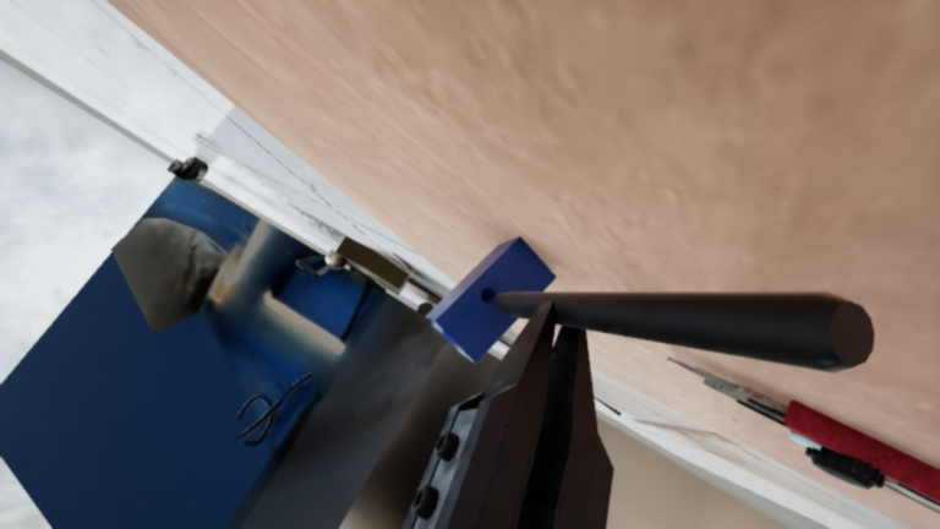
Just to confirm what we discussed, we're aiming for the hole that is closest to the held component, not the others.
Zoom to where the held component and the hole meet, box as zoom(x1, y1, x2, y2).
zoom(420, 230, 550, 360)
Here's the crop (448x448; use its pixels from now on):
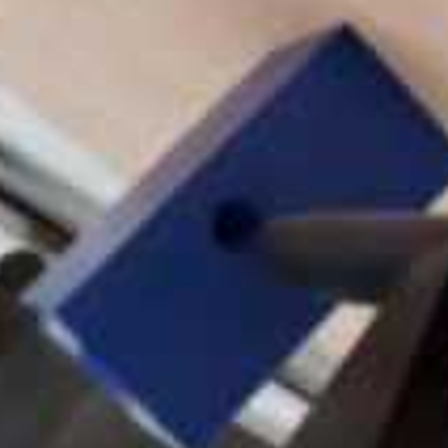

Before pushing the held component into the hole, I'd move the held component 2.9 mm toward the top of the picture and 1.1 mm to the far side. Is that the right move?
Yes. It's already straight, so go ahead.
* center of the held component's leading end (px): (246,249)
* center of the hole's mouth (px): (237,226)
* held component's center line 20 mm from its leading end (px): (301,253)
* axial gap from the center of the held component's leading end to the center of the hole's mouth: 7.5 mm
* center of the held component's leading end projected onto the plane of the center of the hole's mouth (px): (228,247)
